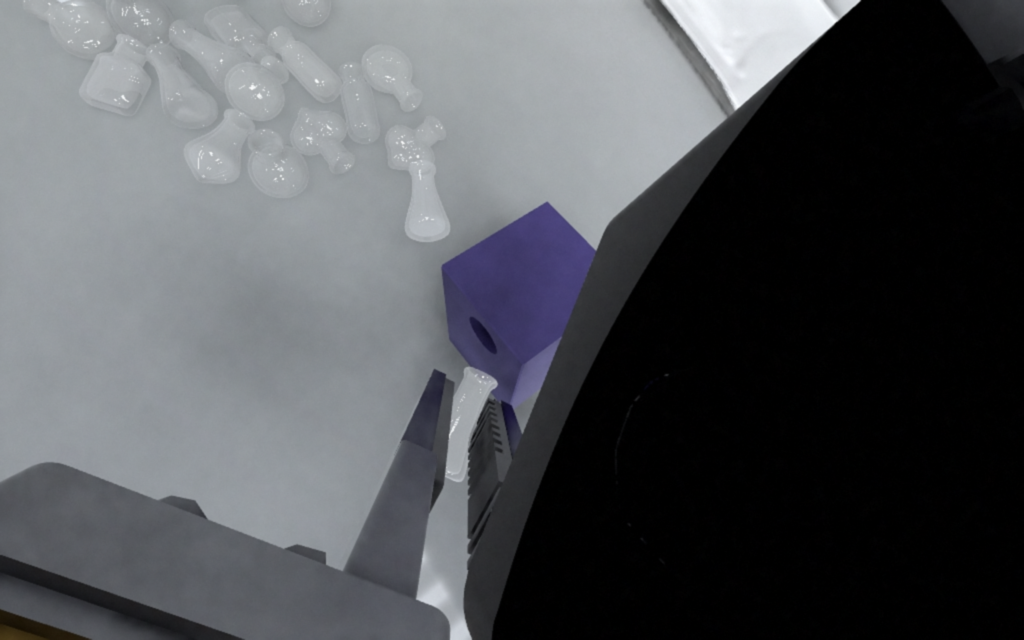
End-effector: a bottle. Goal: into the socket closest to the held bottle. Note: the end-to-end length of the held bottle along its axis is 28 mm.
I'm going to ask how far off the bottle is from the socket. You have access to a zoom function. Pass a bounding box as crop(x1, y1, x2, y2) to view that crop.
crop(360, 290, 560, 490)
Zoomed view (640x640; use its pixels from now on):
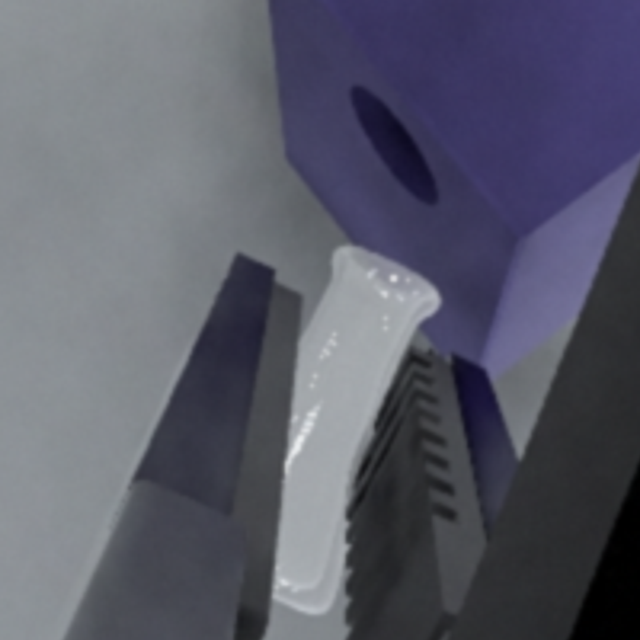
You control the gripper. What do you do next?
Tilt the bottle's rear end 27° toward the top of the picture and 5° away from the viewer, pivoting on its leading end. Shift the bottle 0.87 cm toward the top of the picture and 0.83 cm toward the viewer. Then slide it straight in.
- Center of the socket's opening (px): (393, 145)
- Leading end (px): (390, 271)
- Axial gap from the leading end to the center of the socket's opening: 0.46 cm
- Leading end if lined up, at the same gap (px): (349, 176)
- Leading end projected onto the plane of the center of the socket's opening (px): (432, 241)
